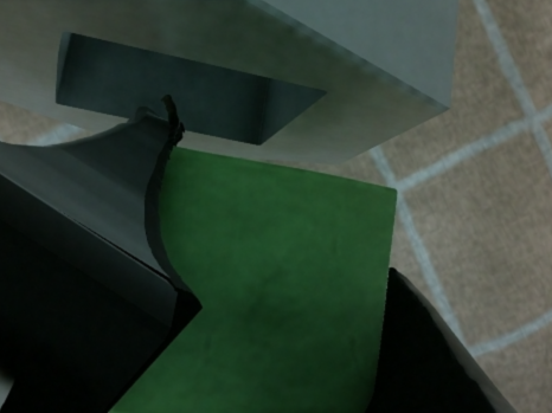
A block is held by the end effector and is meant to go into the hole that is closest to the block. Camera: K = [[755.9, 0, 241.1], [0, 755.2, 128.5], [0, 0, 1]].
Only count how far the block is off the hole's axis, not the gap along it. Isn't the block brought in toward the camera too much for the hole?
No
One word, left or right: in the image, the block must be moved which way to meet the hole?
left
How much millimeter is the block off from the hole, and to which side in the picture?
12.2 mm to the right
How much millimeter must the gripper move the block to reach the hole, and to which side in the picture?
12.2 mm to the left
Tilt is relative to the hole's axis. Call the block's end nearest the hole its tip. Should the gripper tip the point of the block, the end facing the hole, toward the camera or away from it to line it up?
Away from it
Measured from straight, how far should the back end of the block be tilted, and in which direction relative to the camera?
5°, toward the camera
